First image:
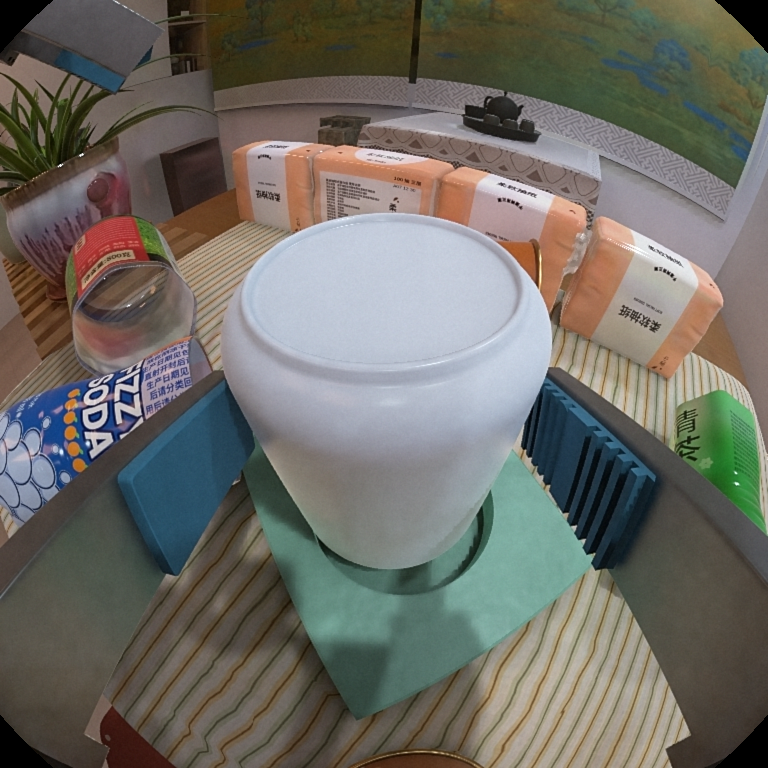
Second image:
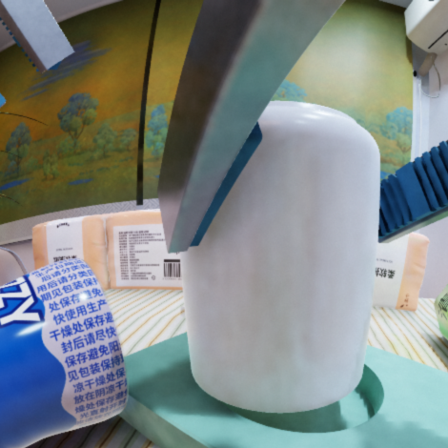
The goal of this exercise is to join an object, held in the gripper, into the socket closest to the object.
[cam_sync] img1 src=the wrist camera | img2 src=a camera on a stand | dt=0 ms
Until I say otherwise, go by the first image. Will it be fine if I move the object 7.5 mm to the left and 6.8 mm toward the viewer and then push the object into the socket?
No. That move goes the wrong way. Swing the object's top 5° to the right, pivoting on its lower end. Move the object 7.5 mm to the right and 6.8 mm toward the viewer. Then guide it straight in.
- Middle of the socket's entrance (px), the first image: (403, 502)
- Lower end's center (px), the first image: (390, 480)
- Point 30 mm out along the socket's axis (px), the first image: (412, 471)
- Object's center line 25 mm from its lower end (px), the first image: (389, 450)
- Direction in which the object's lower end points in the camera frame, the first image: [0.03, 0.65, 0.76]
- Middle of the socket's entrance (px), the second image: (297, 374)
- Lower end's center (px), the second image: (277, 360)
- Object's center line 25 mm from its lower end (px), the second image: (278, 306)
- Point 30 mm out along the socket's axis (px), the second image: (306, 308)
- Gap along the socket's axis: 3.7 mm
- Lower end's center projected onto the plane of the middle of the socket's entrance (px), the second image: (276, 367)
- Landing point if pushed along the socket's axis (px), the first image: (389, 483)
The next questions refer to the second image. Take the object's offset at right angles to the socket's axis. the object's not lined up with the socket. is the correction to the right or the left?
to the right
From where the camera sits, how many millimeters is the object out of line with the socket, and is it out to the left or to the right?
9.5 mm, to the left
